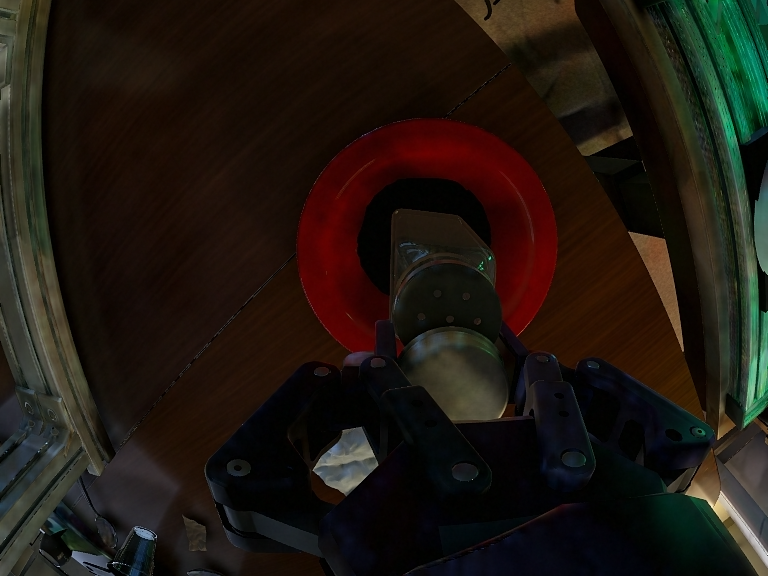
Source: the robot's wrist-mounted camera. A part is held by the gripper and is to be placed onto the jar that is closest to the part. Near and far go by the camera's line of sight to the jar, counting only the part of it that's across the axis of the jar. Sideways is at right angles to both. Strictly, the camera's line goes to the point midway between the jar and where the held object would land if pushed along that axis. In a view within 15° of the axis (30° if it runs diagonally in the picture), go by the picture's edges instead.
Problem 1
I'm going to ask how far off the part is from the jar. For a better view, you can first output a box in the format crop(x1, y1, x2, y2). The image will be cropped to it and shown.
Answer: crop(300, 196, 680, 576)
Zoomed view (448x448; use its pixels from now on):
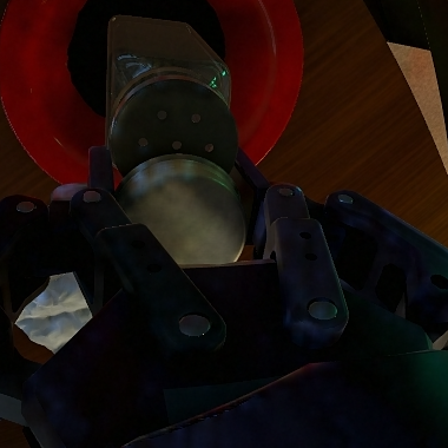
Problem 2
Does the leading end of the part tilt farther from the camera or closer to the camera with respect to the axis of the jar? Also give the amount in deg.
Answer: 0 degrees
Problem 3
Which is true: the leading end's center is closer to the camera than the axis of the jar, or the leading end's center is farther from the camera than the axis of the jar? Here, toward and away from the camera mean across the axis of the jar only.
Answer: Farther
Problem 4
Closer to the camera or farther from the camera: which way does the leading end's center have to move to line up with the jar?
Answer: Closer
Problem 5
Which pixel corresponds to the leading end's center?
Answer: x=177, y=217
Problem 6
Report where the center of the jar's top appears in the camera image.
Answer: x=176, y=146
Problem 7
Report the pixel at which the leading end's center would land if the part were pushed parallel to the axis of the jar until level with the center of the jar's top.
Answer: x=176, y=215
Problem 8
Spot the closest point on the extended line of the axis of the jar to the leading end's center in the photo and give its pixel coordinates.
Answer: x=177, y=147
